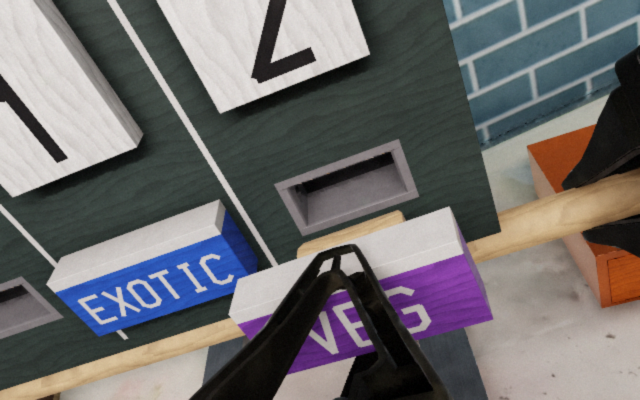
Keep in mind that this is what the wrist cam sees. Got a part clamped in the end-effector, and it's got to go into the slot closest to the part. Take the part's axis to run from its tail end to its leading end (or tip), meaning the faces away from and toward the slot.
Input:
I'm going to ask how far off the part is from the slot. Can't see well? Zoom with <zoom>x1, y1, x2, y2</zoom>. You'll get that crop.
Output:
<zoom>170, 100, 470, 400</zoom>
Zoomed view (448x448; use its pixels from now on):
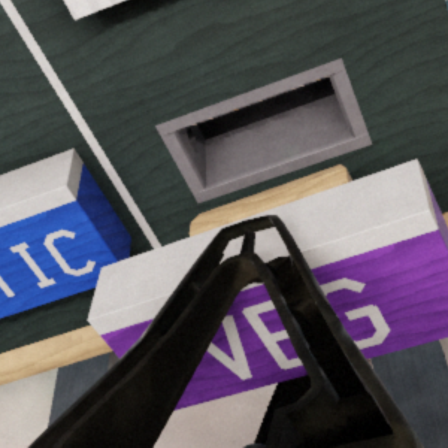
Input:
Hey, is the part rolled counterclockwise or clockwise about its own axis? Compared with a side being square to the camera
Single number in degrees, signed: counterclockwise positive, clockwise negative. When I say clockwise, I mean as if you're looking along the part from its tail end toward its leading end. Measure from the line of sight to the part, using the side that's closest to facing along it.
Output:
24
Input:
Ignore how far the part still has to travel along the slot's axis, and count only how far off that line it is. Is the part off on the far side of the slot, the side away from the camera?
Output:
Yes
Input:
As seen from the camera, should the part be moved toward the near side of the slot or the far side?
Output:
near
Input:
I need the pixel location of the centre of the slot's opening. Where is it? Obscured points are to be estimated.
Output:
[264, 135]
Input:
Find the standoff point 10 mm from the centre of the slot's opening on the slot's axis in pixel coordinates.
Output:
[268, 157]
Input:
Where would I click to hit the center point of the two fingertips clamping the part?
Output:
[283, 290]
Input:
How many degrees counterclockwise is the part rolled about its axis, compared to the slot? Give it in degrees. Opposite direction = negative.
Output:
5
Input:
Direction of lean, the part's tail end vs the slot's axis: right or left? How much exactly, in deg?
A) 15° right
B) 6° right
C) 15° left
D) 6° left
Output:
D
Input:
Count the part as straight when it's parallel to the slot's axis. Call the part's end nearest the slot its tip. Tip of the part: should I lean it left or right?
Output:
Left.
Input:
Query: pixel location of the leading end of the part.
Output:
[281, 211]
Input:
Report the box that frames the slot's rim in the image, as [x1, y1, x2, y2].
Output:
[175, 76, 353, 188]
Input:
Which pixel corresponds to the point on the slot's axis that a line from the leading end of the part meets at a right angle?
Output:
[272, 186]
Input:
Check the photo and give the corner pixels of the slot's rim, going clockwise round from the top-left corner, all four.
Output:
[175, 132], [330, 76], [353, 138], [205, 188]
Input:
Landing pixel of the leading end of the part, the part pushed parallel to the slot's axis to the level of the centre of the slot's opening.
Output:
[273, 159]
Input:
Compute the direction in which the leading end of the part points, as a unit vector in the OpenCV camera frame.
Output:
[0.06, -0.58, 0.81]
